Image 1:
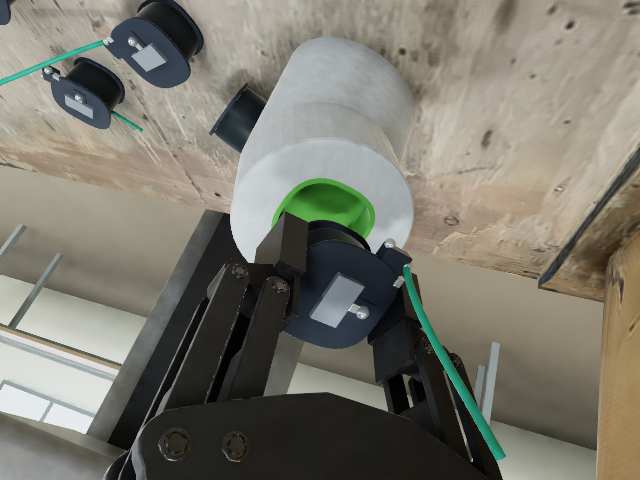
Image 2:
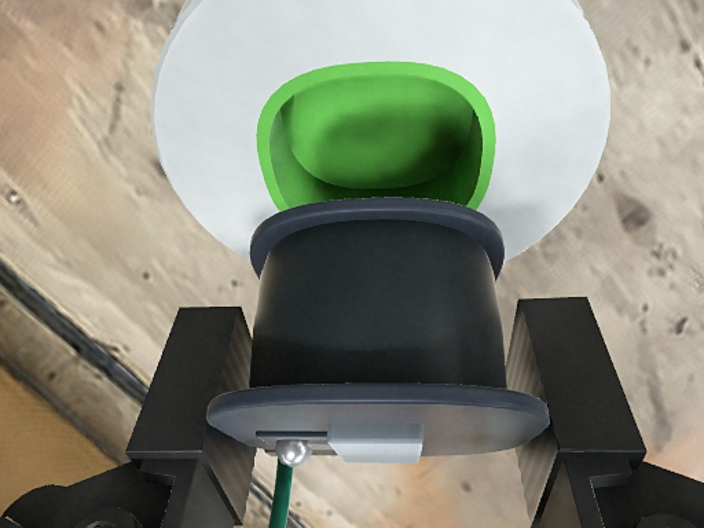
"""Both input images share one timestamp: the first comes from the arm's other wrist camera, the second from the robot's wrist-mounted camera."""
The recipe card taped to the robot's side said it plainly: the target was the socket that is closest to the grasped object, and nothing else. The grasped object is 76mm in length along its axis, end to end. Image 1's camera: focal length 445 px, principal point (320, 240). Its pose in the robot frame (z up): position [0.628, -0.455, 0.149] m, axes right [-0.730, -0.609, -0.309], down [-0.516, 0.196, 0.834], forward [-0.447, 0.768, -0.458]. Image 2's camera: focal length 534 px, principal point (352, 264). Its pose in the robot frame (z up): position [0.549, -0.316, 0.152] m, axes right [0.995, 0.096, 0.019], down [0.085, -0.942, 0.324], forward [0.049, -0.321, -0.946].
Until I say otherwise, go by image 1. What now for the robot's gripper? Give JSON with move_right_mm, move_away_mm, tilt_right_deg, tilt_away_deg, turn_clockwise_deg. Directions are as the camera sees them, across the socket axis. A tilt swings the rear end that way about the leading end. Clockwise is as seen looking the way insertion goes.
{"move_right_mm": 1.8, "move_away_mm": -1.6, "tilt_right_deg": -8, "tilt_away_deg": 10, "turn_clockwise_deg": 0}
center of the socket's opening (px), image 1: (323, 223)
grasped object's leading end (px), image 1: (322, 264)
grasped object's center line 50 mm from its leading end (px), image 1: (361, 364)
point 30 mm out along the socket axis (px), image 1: (329, 277)
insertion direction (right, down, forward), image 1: [-0.07, -0.60, 0.80]
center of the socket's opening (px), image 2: (375, 168)
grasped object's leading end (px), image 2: (376, 263)
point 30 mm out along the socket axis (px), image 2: (373, 331)
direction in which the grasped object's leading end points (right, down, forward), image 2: [0.02, -0.89, 0.45]
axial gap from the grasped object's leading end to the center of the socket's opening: 21 mm
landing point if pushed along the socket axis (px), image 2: (377, 156)
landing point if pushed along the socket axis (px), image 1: (318, 227)
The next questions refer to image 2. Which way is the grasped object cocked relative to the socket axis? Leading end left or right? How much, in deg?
left, 1°
